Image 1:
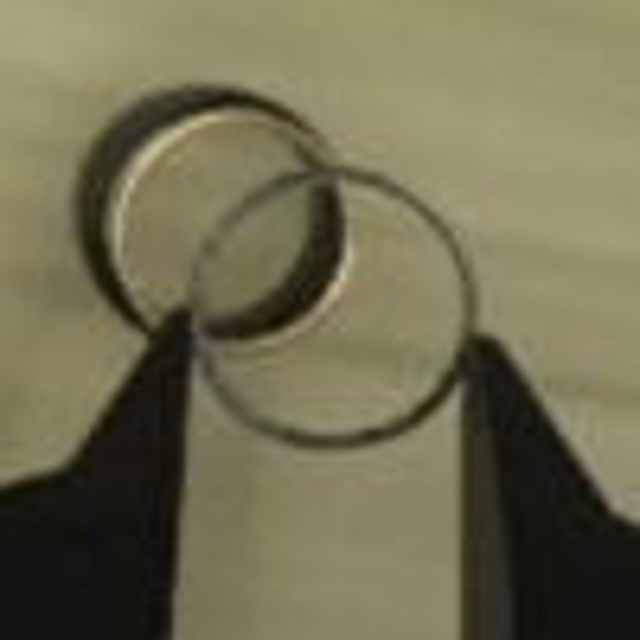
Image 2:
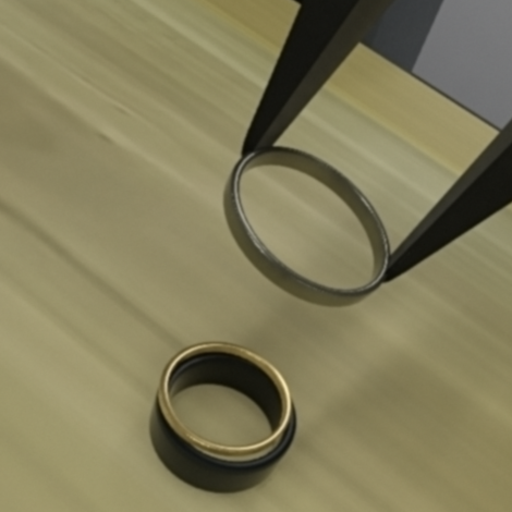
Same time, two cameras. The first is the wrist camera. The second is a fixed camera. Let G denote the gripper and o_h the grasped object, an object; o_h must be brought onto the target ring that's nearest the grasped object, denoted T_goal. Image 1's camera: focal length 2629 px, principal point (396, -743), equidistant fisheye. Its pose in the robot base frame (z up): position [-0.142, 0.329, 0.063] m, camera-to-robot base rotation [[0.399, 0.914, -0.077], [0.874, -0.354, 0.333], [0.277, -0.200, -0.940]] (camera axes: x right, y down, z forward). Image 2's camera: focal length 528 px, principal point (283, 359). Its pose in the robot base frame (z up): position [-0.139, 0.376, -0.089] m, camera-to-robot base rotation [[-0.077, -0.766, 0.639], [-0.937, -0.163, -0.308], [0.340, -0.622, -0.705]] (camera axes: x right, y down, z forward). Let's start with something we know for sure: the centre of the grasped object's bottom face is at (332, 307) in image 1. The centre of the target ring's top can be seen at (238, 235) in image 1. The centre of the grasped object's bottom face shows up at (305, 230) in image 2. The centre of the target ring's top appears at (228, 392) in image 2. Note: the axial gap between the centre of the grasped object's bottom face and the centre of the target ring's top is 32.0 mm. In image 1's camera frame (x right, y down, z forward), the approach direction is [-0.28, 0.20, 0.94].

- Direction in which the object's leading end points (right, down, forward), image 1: [-0.07, 0.30, 0.95]
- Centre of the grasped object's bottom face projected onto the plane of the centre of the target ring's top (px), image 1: (235, 238)
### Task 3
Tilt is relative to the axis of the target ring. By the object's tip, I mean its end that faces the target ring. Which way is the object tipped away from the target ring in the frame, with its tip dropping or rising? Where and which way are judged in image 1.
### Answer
dropping
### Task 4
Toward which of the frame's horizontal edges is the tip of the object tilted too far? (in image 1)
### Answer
Toward the bottom edge
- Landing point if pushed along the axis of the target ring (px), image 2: (230, 391)
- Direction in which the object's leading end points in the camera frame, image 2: [-0.48, 0.45, 0.75]
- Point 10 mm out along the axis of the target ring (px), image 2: (247, 351)
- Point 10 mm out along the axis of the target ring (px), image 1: (266, 254)
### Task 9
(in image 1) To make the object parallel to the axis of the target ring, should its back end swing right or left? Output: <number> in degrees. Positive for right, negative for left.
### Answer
12
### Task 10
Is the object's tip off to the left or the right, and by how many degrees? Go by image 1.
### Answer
The right, 12°
